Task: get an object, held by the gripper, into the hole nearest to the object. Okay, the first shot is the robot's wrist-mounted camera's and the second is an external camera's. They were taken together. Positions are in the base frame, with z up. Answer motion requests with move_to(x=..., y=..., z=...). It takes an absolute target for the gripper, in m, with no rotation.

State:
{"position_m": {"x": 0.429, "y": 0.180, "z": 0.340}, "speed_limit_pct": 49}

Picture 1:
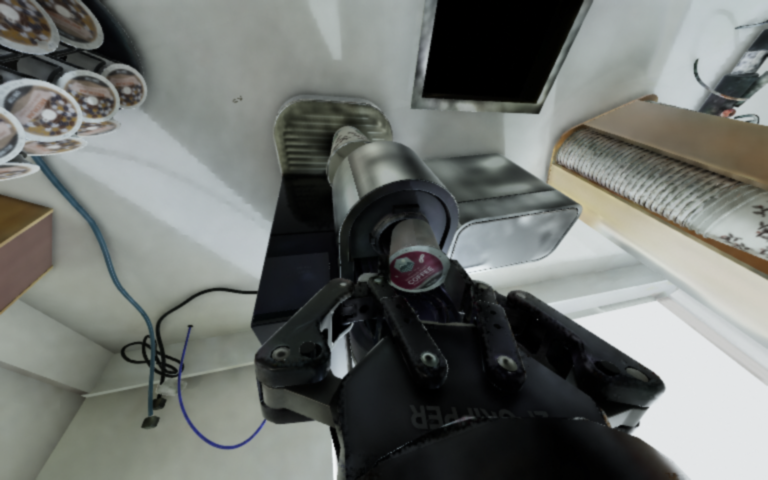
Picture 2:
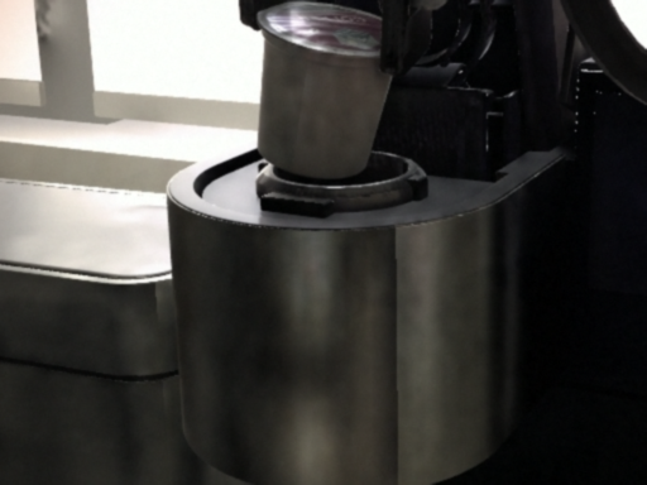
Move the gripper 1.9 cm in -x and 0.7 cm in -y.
move_to(x=0.410, y=0.173, z=0.340)
